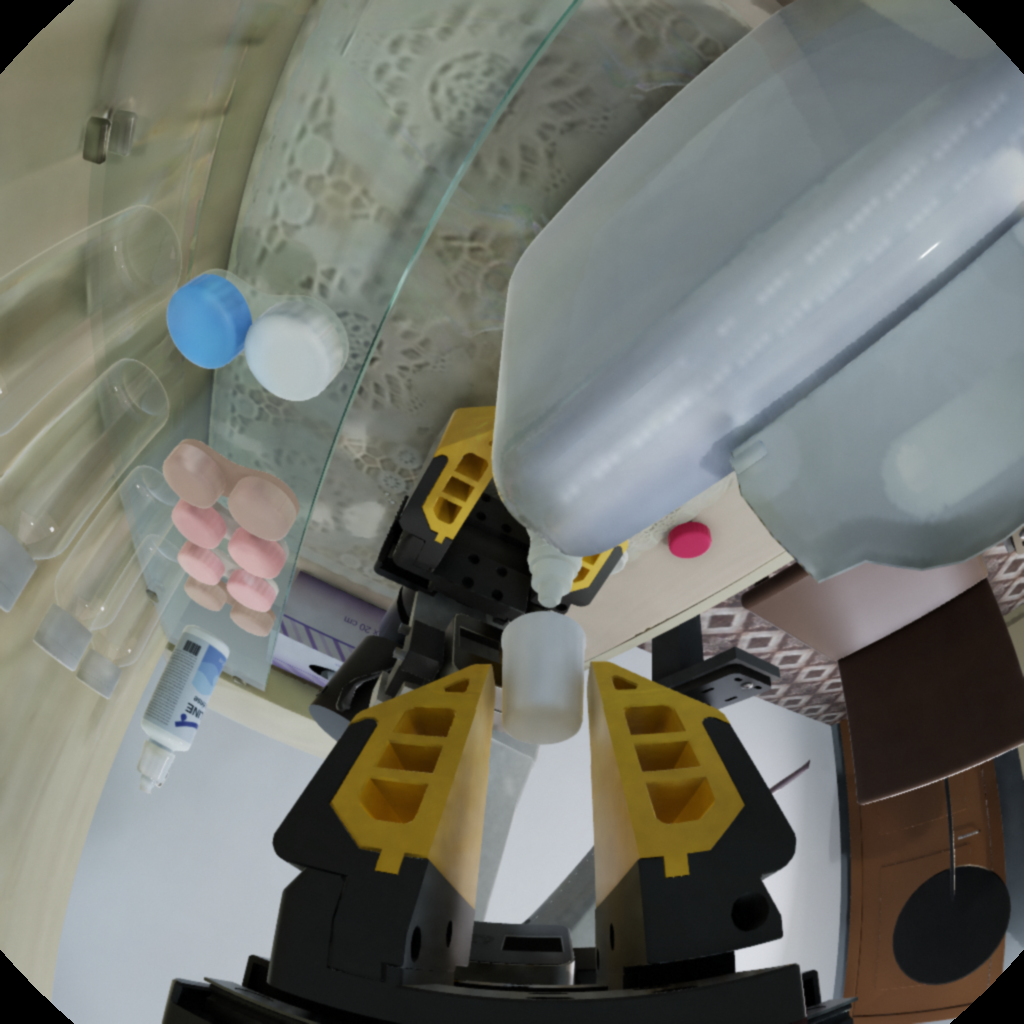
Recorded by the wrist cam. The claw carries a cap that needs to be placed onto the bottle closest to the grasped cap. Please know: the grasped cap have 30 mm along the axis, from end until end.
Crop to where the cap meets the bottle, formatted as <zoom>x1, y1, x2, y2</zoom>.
<zoom>440, 570, 620, 750</zoom>
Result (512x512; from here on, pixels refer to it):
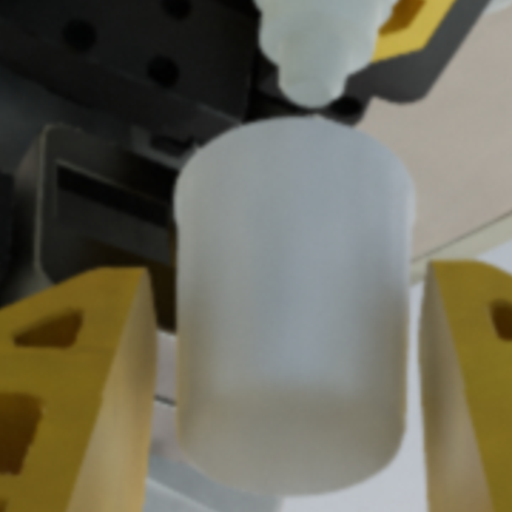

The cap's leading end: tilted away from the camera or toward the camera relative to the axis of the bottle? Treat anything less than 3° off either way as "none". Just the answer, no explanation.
Away

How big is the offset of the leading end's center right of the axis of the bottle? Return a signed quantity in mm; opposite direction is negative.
-0.1

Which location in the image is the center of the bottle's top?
[309, 95]

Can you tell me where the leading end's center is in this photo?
[295, 200]

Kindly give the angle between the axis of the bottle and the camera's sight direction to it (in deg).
58°

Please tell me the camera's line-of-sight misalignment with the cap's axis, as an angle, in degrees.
47°

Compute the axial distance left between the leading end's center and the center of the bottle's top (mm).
12.7 mm

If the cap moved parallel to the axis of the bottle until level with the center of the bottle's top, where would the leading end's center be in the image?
[308, 97]

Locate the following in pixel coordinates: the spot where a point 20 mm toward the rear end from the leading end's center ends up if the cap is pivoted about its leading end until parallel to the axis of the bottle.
[270, 380]
